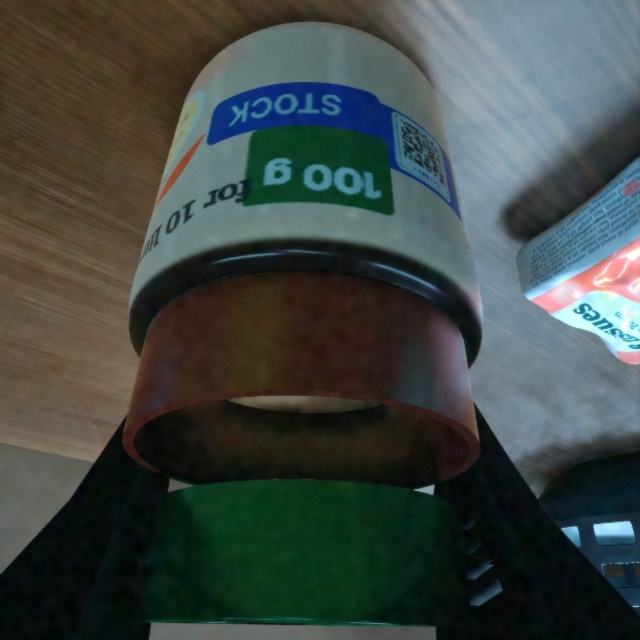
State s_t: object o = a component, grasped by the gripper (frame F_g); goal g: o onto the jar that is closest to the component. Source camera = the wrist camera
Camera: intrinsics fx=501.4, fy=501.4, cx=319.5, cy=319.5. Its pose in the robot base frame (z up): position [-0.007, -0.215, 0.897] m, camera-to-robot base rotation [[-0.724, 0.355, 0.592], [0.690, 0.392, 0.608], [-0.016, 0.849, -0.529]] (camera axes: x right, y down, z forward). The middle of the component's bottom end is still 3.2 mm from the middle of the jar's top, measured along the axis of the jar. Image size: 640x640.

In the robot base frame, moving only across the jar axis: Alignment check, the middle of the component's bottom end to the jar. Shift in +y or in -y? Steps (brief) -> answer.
Move right ≈ -0.8 mm, along [-0.70, 0.71, 0.00]
Move away from the camera ≈ -31.8 mm, along [0.71, 0.70, 0.00]
y: -0.8 × 0.71 + -31.8 × 0.7 = -22.8 mm
Final answer: -y
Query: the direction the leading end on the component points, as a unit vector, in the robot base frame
[0.00, -0.01, -1.00]
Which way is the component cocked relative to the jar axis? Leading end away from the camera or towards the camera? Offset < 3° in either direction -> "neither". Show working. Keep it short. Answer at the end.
If it were straight, the component would be seen about 80° from end-on
It's seen about 80° from end-on
Its rear end leans 80 - 80 = 0°
Final answer: neither
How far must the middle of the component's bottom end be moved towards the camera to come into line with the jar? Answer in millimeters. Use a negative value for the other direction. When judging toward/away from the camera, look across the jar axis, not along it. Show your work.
Leading end at [304, 516], jar at [302, 460]
Gap along the axis ≈ 3.2 mm
Pushed straight on, it lands at [305, 501]
Its miss has a component of 40.2 px away from the camera
Scale that way ≈ 1.26 px/mm
Offset = 40.2 / 1.26 = 31.9 mm
Final answer: 31.9
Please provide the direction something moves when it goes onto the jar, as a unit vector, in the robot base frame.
[0.00, 0.00, -1.00]
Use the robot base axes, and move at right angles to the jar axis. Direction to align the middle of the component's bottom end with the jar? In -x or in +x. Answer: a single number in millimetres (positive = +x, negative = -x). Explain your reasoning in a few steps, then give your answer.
Move right ≈ -0.8 mm, along [-0.70, 0.71, 0.00]
Move away from the camera ≈ -31.8 mm, along [0.71, 0.70, 0.00]
x: -0.8 × -0.7 + -31.8 × 0.71 = -22.0 mm
Final answer: -22.0
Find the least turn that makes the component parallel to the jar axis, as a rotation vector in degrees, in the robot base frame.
[0, 0, 0]
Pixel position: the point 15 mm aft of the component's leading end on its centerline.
[302, 593]
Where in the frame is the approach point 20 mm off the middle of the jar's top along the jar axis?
[297, 592]
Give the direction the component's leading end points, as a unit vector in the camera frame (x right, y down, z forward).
[0.01, -0.85, 0.52]
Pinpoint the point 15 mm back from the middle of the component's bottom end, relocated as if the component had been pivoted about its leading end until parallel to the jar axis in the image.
[302, 593]
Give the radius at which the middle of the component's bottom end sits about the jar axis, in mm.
31.9
